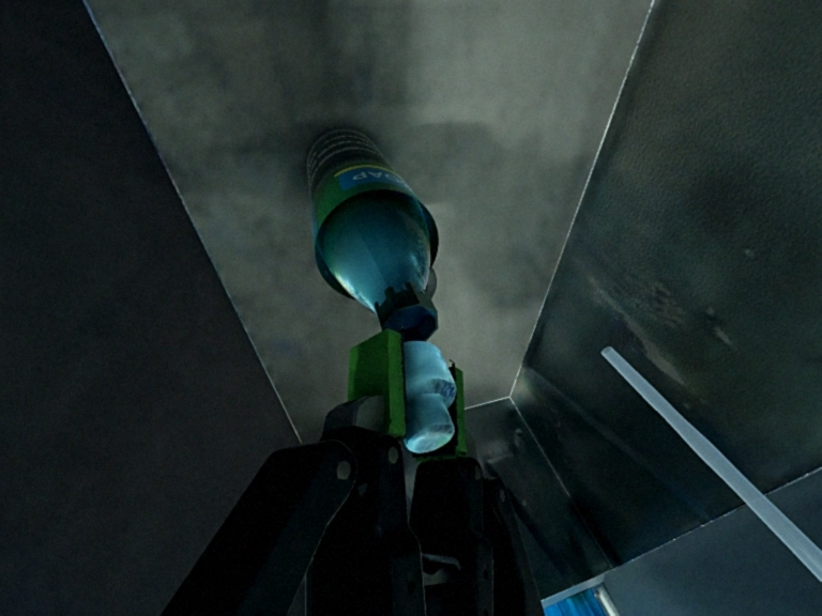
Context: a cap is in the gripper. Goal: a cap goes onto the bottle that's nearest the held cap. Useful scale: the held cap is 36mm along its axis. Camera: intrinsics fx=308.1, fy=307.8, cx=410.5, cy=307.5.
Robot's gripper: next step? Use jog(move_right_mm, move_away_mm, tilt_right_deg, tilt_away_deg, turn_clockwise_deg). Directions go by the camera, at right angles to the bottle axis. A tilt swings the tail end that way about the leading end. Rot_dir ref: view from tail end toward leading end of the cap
jog(8.9, -6.5, -1, 0, 0)

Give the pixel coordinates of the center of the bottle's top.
[410, 327]

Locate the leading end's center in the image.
[405, 366]

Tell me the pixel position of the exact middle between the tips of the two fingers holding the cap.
[413, 356]

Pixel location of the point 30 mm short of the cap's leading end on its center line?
[426, 426]

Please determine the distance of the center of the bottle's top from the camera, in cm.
14.7 cm

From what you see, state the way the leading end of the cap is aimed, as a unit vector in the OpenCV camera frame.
[-0.29, -0.62, 0.73]

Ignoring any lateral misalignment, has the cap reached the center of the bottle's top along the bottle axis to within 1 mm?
no

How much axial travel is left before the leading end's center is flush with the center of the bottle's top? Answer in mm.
15.4 mm

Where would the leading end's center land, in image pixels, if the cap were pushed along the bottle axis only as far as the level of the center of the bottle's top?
[396, 342]

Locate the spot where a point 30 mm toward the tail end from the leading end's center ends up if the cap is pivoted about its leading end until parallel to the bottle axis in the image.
[425, 426]
